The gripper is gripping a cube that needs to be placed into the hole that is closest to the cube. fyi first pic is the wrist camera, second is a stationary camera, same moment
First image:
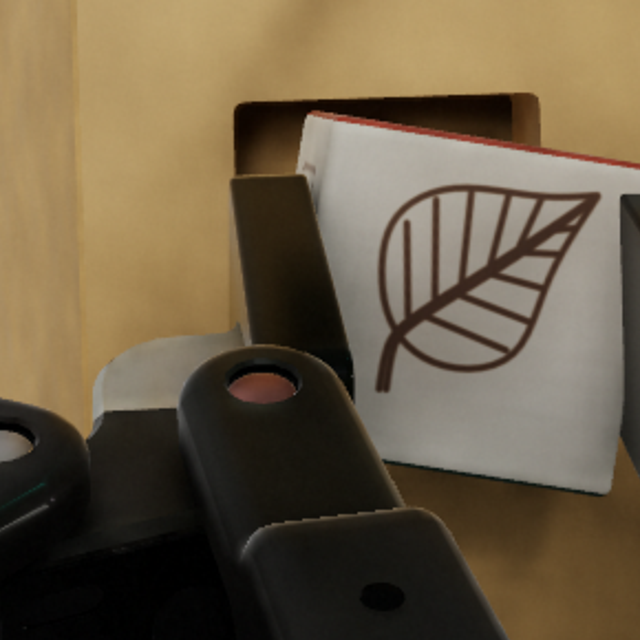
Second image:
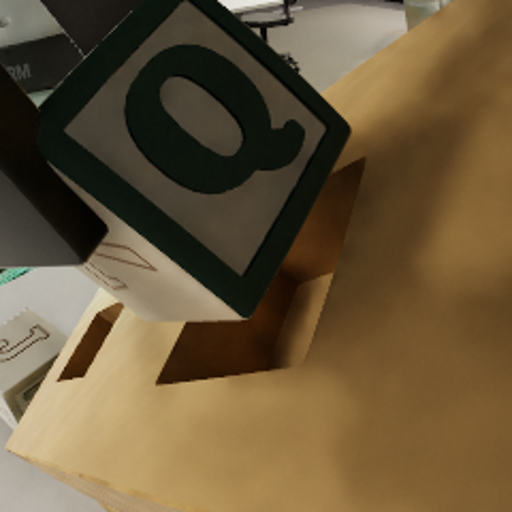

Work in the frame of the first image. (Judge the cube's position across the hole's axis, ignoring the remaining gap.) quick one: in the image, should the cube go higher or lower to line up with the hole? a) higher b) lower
a
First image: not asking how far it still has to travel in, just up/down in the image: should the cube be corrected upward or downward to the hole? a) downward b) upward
b
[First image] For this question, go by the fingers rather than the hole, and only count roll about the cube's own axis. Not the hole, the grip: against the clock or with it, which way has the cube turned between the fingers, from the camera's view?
with
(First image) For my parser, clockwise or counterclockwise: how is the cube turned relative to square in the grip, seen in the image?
clockwise
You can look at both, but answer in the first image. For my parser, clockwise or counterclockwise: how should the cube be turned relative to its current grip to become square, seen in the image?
counterclockwise
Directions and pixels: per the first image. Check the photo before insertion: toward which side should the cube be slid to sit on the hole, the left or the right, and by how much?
The left, 2.9 mm
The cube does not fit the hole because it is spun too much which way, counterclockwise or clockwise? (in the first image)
clockwise
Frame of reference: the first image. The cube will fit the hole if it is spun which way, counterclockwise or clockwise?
counterclockwise
